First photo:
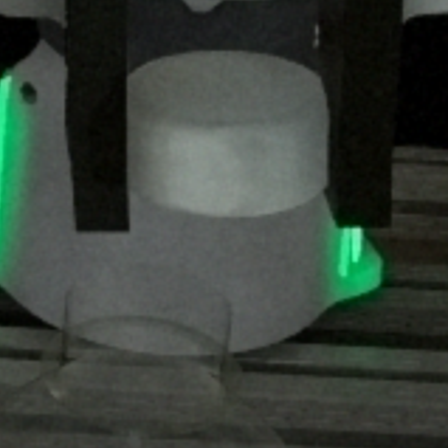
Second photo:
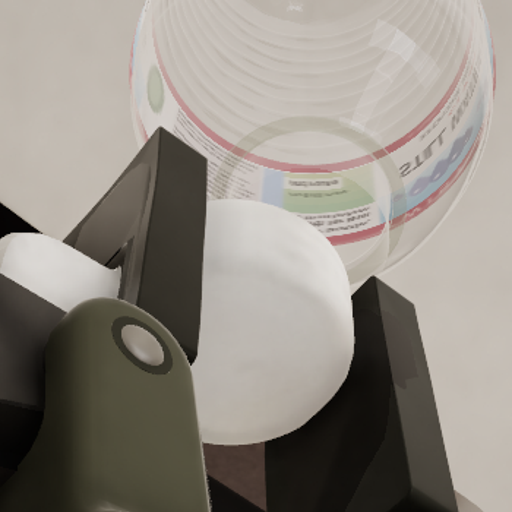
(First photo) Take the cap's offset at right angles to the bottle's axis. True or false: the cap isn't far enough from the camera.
False
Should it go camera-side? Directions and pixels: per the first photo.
Yes.
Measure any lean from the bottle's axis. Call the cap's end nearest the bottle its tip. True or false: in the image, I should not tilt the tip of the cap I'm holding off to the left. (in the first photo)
False
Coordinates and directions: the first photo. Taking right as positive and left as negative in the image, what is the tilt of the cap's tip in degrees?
5°
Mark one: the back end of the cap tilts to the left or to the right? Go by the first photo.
left
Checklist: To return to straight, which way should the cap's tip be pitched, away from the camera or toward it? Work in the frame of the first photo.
The tip should be pitched 2° toward the camera.
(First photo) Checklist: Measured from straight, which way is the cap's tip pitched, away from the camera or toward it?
The tip is pitched 2° away from the camera.
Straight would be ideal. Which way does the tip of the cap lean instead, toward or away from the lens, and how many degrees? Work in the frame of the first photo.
Away from the lens, 2°
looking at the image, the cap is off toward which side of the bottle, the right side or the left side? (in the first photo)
the right side
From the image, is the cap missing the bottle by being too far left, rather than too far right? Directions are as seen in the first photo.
No
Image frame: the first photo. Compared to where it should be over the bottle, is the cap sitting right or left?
right
